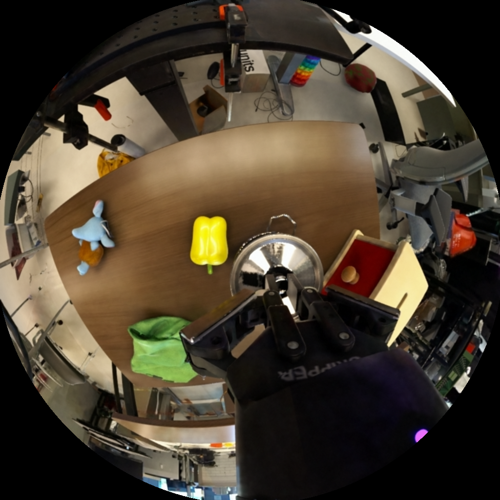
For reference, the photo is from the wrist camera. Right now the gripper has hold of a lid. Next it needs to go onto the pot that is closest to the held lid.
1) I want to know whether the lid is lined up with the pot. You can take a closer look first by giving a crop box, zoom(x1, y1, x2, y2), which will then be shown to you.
zoom(190, 170, 340, 320)
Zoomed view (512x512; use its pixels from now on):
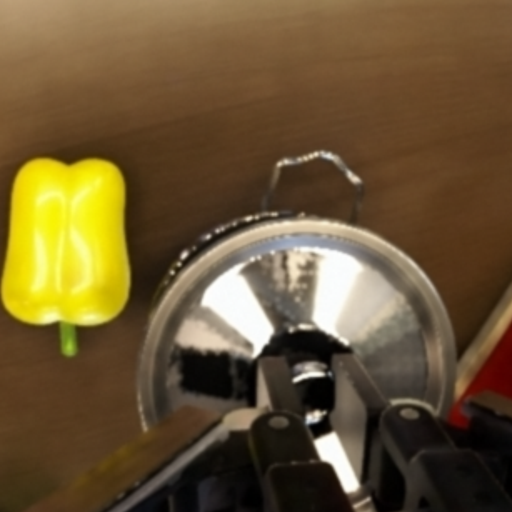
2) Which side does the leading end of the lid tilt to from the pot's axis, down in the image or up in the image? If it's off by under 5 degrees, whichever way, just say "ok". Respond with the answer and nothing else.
down
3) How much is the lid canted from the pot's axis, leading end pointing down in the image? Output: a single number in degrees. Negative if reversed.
11.0
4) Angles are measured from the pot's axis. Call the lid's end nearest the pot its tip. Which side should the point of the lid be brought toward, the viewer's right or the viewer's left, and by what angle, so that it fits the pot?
The viewer's left, 7.2°
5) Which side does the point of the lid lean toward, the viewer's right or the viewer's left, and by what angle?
The viewer's right, 7.2°
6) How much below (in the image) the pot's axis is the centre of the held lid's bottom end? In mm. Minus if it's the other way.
-5.8
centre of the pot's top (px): (279, 345)
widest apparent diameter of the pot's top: 266 px
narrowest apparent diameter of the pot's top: 237 px
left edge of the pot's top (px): (142, 353)
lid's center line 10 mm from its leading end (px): (308, 391)
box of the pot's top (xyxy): [143, 211, 401, 460]
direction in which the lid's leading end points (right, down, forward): [-0.02, -0.07, 1.00]
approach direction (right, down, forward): [-0.15, -0.26, 0.95]
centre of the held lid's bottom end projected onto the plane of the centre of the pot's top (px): (267, 331)
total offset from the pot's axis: 7.5 mm
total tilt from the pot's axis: 13.1 degrees
